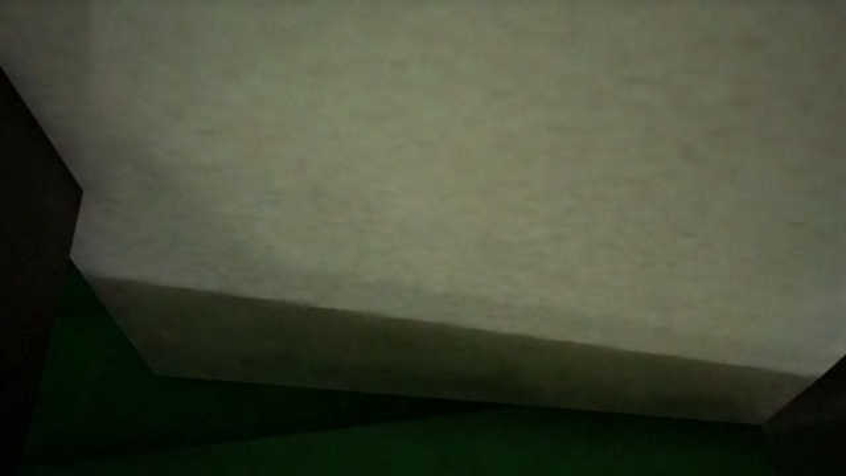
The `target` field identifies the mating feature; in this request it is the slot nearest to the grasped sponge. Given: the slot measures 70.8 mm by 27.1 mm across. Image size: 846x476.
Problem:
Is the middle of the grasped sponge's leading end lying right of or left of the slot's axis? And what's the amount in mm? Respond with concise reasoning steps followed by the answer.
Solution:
Leading end at (463, 303), slot at (258, 338)
Gap along the axis ≈ 12.2 mm
Pushed straight in, it lands at (468, 347)
Its miss has a component of 196.1 px right
Scale that way ≈ 7.83 px/mm
Offset = 196.1 / 7.83 = 25.0 mm
=> Right, 25.0 mm
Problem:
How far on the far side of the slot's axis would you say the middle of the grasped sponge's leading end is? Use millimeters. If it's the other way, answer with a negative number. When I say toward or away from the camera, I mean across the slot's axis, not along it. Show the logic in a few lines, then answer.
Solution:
Leading end at (463, 303), slot at (258, 338)
Gap along the axis ≈ 12.2 mm
Pushed straight in, it lands at (468, 347)
Its miss has a component of 76.0 px closer to the camera
Scale that way ≈ 7.01 px/mm
Offset = 76.0 / 7.01 = 10.8 mm
=> -10.8
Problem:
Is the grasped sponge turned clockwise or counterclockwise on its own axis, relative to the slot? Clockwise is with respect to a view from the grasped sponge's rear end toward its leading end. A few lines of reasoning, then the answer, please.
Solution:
Across its leading end, its midline runs from (175, 281) to (757, 325)
Matched to the slot, that would run from (169, 330) to (748, 276)
So it's rolled about 10° clockwise
=> Clockwise
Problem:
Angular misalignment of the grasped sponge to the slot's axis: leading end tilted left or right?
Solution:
Left
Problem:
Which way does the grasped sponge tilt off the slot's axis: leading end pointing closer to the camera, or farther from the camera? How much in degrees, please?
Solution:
Farther, 6°
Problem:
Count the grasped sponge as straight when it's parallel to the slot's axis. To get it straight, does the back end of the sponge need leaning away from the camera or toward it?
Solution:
Away from the camera
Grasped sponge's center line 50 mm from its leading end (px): (491, 24)
